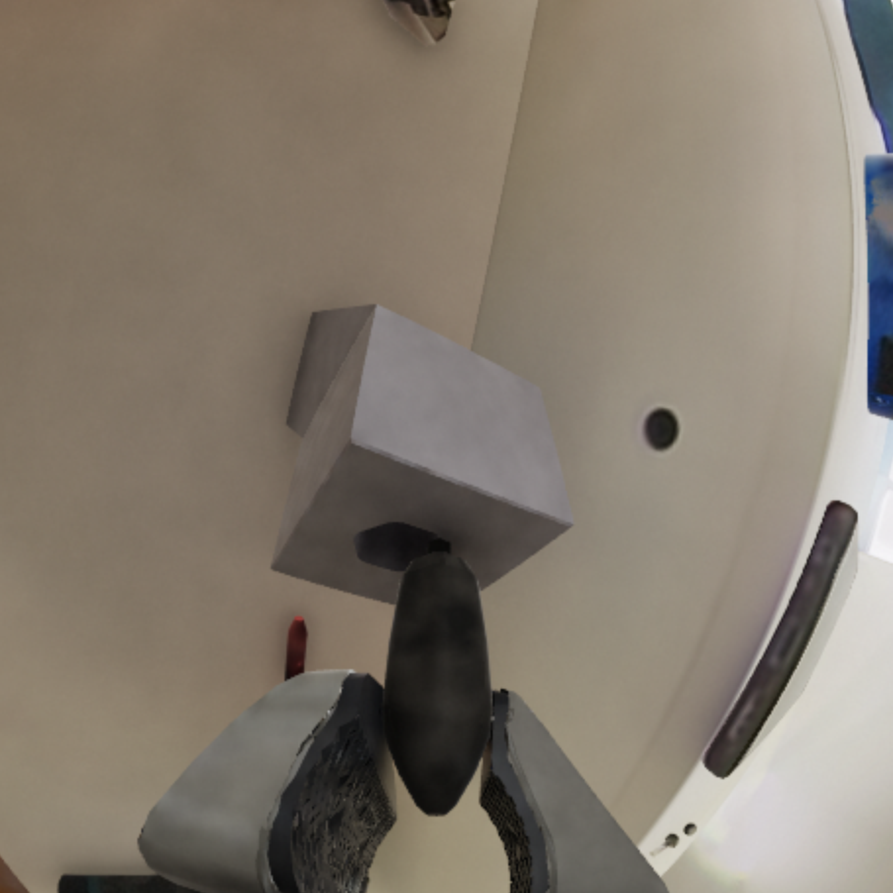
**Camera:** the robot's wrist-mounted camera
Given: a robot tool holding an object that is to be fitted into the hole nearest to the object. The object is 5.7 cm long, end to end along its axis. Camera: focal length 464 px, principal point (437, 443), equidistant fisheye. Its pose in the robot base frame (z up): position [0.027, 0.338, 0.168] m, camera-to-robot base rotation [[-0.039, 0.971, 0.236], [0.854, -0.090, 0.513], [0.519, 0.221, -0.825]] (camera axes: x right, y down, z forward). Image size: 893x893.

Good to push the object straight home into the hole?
Not yet. Swing the object's back end 10° away from the viewer, pivoting on its leading end. Move the object 9.2 mm to the left and 2.7 mm away from the viewer. Then slide it straight in.
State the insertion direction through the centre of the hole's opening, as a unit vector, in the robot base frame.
[-0.52, 0.42, -0.74]
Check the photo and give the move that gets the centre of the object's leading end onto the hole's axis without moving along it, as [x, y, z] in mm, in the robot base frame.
[2.4, -7.3, -5.8]
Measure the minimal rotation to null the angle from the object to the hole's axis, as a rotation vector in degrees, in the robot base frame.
[-1, 9, 6]
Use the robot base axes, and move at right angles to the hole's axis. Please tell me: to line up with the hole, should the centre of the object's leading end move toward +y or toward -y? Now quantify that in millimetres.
-y, 7.3 mm
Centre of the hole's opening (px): (398, 548)
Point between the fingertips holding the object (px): (437, 684)
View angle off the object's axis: 48°
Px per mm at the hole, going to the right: 4.4
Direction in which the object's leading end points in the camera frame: [0.01, -0.57, 0.82]
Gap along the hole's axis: 0.9 mm
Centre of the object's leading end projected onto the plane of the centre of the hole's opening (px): (439, 543)
